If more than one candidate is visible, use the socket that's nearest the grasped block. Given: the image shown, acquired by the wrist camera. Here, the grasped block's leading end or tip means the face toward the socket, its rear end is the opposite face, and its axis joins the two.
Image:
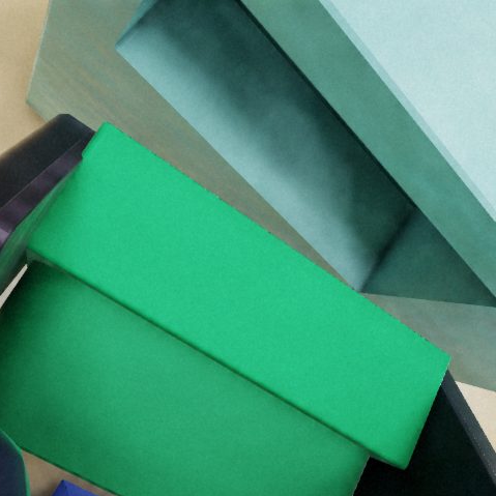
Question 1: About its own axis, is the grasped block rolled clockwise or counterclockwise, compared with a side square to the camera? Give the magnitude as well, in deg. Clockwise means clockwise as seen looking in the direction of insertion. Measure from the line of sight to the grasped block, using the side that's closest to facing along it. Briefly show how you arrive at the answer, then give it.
Across its leading end, its midline runs from [92, 154] to [392, 352]
Square to the camera, that would run from [94, 174] to [420, 351]
So it's rolled about 17° clockwise
=> 17 deg clockwise
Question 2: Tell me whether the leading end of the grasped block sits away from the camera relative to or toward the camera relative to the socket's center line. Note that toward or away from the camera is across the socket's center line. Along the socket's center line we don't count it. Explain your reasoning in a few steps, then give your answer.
Leading end at [255, 262], socket at [298, 170]
Gap along the axis ≈ 13.4 mm
Pushed straight in, it lands at [298, 203]
Its miss has a component of 26.1 px away from the camera
Scale that way ≈ 2.63 px/mm
Offset = 26.1 / 2.63 = 9.9 mm
=> away
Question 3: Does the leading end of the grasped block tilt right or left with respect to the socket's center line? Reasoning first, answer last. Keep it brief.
Leading end at [255, 262]
30 mm back along its center line: [166, 424]
If it were straight, that would be at [145, 410]
The difference has a component of 25.4 px right
At about 6.43 px/mm, that's 25.4 / 6.43 = 4.0 mm
Its rear end leans asin(4.0 / 30) = 8° that way, so its leading end points left
=> left
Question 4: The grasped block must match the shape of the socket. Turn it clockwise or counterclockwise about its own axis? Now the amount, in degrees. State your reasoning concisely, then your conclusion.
Across its leading end, its midline runs from [92, 154] to [392, 352]
Matched to the socket, that would run from [97, 147] to [377, 350]
So it's rolled about 8° counterclockwise
=> 8 deg clockwise
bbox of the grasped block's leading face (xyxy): [84, 118, 454, 358]
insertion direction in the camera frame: [0.58, -0.77, 0.25]
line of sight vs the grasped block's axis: 73 deg
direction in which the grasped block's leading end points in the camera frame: [0.47, -0.84, 0.26]
